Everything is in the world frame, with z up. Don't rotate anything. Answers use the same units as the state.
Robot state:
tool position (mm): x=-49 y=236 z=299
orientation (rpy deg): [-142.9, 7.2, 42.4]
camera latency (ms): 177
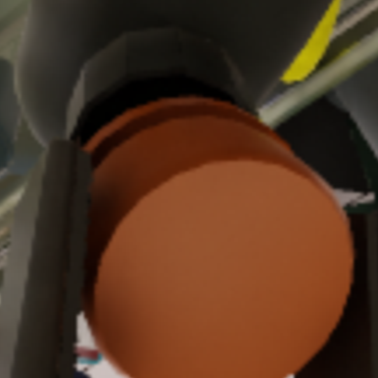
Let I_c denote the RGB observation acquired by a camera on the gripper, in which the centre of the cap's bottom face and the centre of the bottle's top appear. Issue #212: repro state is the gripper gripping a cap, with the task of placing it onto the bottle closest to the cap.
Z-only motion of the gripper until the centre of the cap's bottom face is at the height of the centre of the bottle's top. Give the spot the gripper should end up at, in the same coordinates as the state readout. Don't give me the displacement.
x=-49 y=236 z=282
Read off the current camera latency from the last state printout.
177 ms
